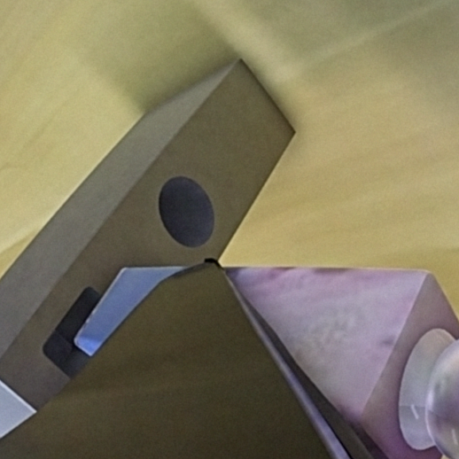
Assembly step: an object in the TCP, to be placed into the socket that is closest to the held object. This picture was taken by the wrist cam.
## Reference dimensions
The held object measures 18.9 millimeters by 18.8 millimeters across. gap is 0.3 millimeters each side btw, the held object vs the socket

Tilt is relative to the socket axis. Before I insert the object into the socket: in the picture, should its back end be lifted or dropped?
Lifted

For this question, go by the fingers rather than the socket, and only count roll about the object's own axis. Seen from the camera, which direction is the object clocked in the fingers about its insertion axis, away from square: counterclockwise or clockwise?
counterclockwise

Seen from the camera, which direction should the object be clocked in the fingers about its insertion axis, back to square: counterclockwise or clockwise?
clockwise

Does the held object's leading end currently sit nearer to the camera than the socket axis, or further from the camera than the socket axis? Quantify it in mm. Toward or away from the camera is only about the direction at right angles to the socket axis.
further, 1 mm

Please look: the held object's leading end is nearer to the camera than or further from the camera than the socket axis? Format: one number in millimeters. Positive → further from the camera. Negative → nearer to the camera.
1

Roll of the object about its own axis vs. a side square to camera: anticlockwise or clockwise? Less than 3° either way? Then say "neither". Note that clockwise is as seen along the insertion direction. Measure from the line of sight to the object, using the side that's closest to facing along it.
clockwise

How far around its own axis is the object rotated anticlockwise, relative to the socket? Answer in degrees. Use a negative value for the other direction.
6

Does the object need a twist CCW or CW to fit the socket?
It needs a 6° twist CW.

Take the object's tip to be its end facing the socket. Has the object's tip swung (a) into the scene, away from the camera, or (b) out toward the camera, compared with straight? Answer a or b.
a
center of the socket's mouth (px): (94,344)
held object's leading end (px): (130,329)
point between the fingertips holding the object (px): (269,322)
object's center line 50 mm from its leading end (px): (311,364)
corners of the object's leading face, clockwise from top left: (123,265), (184,319), (137,391), (71,341)
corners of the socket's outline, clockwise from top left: (88,283), (144,340), (101,406), (39,350)
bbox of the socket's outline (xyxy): [39, 283, 144, 406]
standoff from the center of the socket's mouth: 12 mm
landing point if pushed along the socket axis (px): (98,334)
